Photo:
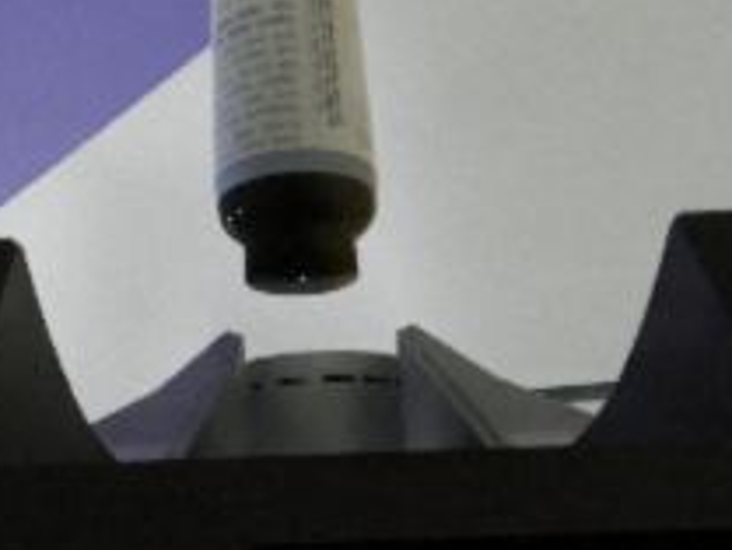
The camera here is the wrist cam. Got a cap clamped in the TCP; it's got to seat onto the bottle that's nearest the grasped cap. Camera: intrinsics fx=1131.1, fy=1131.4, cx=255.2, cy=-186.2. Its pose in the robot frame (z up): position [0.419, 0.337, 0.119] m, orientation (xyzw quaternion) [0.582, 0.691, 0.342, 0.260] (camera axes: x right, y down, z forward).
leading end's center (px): (322, 361)
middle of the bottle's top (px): (302, 278)
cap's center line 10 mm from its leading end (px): (326, 447)
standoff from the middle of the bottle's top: 11 mm
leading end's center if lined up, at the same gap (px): (307, 362)
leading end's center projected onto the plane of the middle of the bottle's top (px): (316, 278)

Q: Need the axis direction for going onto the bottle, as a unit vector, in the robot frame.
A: [0.00, 0.00, -1.00]

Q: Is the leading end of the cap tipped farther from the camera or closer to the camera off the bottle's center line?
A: closer

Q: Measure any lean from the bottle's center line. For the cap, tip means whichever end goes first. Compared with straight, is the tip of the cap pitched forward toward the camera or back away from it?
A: The tip is pitched forward toward the camera.

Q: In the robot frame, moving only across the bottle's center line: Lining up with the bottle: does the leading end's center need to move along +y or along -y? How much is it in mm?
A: 2 mm -y

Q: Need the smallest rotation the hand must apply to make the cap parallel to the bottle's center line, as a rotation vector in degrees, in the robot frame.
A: [0, -6, 0]

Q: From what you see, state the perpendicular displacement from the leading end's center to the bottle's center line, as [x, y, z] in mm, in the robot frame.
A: [0.3, -2.0, 0.0]
